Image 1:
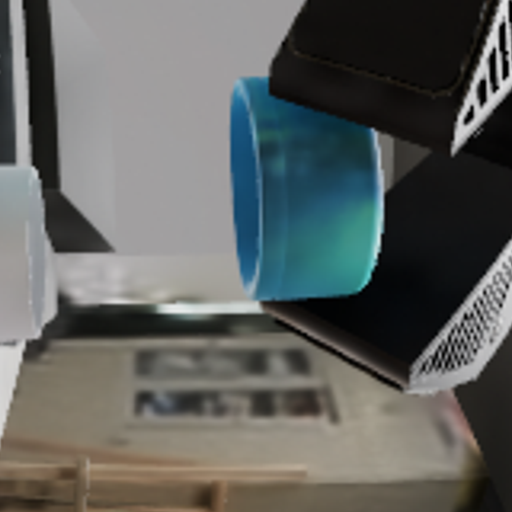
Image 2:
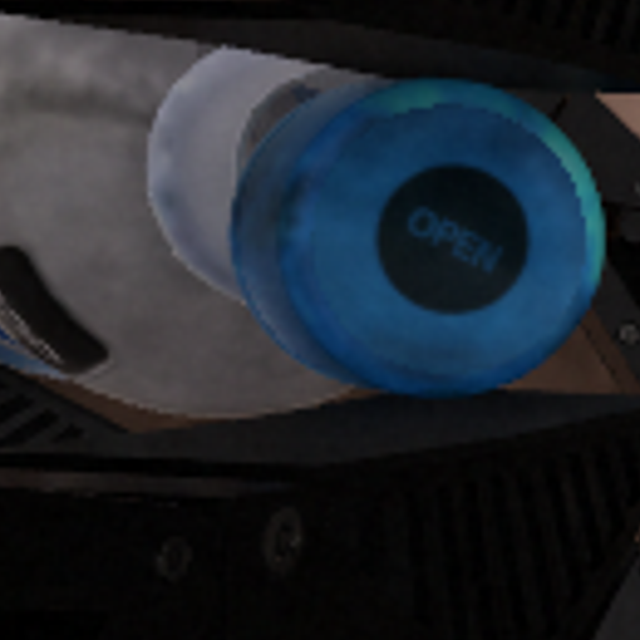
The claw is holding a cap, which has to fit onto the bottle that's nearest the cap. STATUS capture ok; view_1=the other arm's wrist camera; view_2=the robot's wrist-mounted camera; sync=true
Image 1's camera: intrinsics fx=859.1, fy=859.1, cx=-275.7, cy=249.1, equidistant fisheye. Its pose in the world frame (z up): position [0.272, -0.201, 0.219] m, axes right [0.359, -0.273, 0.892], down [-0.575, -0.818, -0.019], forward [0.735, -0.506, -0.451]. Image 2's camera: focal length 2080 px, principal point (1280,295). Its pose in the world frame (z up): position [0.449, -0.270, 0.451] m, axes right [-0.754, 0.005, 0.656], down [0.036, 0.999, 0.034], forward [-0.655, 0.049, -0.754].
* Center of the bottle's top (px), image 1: (37,252)
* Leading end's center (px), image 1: (244,189)
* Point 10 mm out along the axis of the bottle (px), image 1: (106,251)
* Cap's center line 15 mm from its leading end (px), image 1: (343,184)
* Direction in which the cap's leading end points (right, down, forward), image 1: [-0.89, 0.04, 0.45]
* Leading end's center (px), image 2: (395,234)
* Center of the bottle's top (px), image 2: (347,171)
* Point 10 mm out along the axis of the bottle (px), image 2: (376,170)
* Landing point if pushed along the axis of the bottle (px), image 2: (303,231)
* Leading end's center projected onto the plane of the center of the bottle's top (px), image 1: (36,195)
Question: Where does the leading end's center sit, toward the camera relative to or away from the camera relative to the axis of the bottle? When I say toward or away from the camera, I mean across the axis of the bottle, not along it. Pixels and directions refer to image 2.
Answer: Toward
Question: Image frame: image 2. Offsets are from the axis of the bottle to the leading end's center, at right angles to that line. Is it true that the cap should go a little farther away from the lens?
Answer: Yes
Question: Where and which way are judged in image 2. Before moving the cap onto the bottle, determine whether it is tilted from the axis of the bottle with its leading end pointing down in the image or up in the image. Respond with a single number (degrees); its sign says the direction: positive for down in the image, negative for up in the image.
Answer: -1
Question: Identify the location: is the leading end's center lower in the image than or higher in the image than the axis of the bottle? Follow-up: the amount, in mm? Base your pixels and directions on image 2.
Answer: Lower, 6.7 mm
